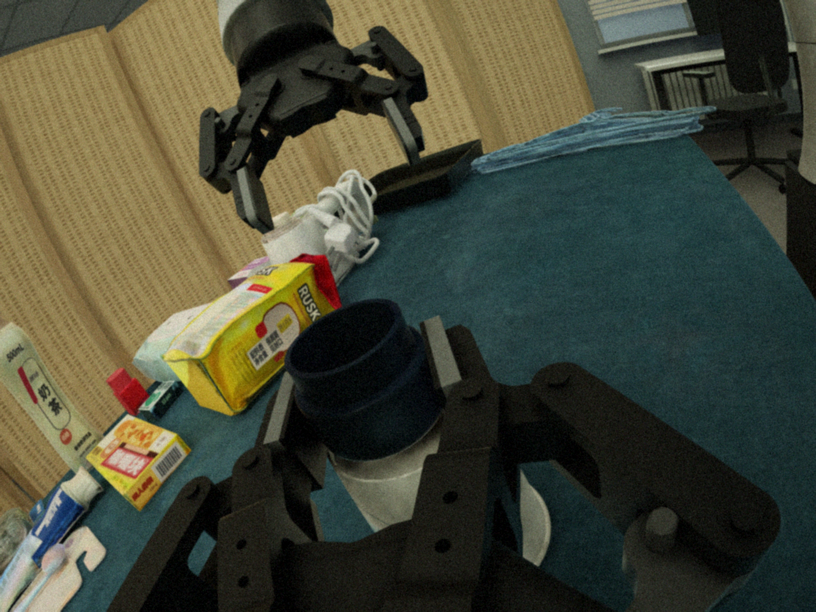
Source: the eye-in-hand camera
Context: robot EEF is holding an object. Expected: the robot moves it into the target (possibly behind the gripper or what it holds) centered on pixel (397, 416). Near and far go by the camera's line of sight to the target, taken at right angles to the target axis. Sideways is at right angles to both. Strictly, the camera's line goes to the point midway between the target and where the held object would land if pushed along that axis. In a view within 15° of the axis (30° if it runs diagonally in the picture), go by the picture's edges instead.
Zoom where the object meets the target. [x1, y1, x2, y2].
[290, 300, 550, 560]
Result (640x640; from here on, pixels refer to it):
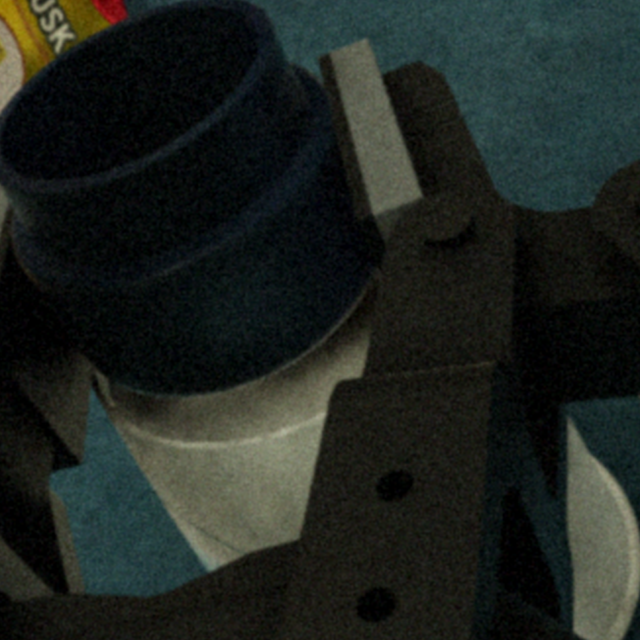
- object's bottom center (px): [231, 278]
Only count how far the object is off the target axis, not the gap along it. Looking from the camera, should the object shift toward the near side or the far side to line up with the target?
Far side
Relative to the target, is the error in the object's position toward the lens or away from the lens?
Toward the lens
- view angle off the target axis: 52.0 deg
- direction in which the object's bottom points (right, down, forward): [0.36, 0.82, 0.44]
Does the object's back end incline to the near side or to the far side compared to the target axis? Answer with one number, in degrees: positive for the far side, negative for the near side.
-1.1
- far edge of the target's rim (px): [210, 197]
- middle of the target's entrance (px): [264, 286]
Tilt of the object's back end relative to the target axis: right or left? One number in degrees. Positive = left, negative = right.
-1.2
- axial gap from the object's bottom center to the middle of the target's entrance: 6.0 mm
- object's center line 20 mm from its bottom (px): [165, 159]
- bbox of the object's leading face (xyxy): [87, 171, 385, 405]
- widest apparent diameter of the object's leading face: 323 px
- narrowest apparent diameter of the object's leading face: 198 px
